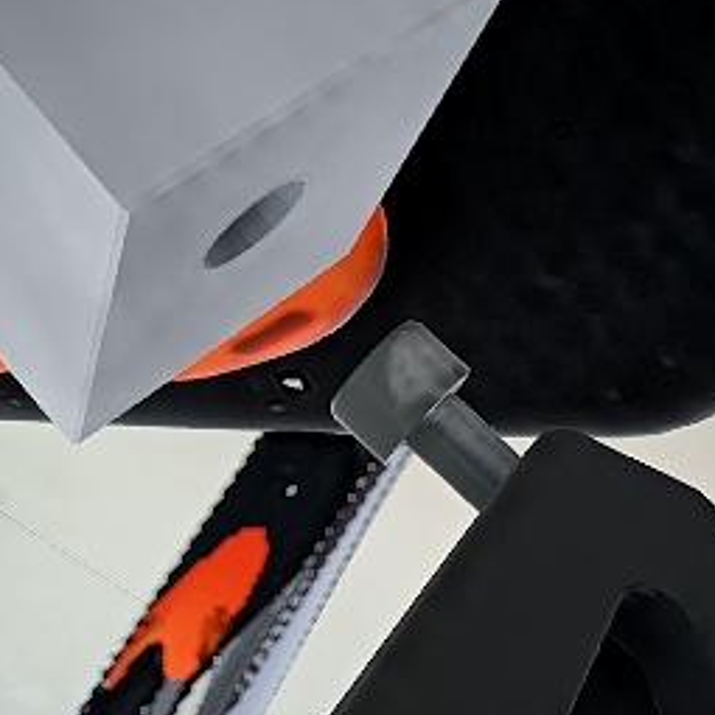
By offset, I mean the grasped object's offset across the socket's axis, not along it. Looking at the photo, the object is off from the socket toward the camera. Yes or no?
Yes
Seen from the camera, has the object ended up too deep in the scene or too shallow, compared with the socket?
Too shallow
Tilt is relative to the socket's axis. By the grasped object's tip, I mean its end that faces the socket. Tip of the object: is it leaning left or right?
Left.
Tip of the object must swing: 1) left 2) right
2
